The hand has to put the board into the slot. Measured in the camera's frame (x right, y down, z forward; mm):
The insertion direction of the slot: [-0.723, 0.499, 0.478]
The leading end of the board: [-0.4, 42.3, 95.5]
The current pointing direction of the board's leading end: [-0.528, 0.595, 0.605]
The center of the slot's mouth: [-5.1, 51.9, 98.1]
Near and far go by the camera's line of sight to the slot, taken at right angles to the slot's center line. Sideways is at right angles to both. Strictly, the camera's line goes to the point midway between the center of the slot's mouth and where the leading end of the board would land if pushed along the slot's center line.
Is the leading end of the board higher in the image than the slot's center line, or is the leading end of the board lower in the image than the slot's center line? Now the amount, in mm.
higher, 5.6 mm

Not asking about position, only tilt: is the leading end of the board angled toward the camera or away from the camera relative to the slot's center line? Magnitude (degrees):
away, 13°

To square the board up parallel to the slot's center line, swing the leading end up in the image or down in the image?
up
